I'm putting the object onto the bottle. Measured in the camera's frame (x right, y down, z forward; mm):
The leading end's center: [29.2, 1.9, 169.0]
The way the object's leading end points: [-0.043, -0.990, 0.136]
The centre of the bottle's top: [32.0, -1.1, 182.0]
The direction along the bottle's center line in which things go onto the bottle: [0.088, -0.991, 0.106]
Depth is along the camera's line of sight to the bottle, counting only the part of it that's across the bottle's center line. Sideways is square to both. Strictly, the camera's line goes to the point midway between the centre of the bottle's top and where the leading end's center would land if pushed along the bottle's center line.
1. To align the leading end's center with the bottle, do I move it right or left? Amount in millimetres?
0 mm
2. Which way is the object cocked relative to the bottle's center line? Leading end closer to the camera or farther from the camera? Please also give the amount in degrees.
Farther, 1°
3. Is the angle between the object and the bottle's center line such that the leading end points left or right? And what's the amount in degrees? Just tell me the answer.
Left, 8°
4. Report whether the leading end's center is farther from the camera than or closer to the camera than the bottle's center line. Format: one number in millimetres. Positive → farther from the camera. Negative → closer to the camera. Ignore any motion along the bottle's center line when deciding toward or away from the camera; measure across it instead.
-13
